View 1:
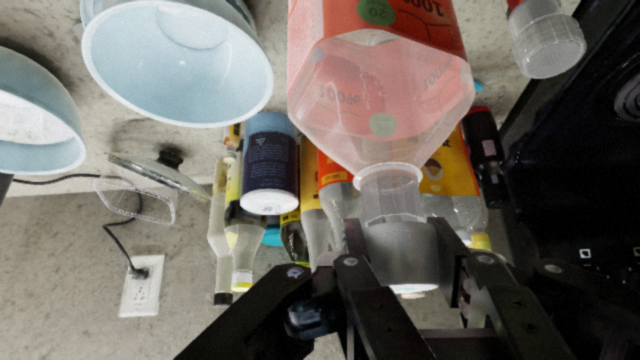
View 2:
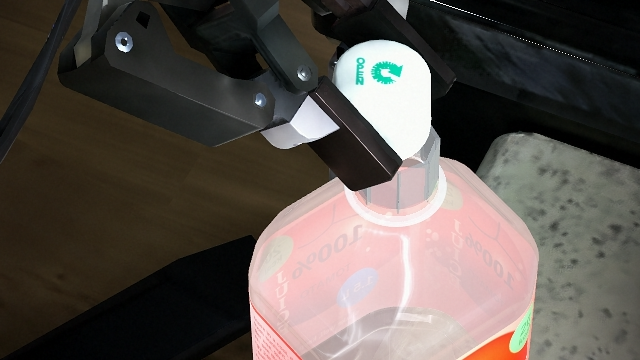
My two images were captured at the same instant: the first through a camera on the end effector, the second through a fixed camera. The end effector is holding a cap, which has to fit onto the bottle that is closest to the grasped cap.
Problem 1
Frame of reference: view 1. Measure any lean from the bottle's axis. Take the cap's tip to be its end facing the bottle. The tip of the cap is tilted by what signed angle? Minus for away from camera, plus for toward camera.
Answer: +3°
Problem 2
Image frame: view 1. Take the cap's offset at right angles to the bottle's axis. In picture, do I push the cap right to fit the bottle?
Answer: No
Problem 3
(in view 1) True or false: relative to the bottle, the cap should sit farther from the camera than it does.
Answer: True
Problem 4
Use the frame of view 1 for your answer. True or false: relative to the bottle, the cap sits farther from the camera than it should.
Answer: False
